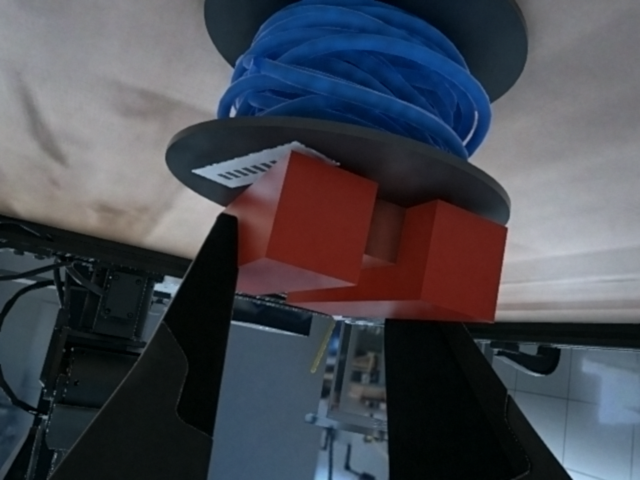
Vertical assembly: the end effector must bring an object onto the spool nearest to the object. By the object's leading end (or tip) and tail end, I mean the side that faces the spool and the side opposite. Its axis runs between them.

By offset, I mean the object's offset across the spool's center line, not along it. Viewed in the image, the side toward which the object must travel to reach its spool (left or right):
Left
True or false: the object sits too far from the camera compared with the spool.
True
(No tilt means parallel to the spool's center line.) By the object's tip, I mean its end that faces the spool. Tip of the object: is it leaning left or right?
Right.
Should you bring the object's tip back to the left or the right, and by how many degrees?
The left, 2°
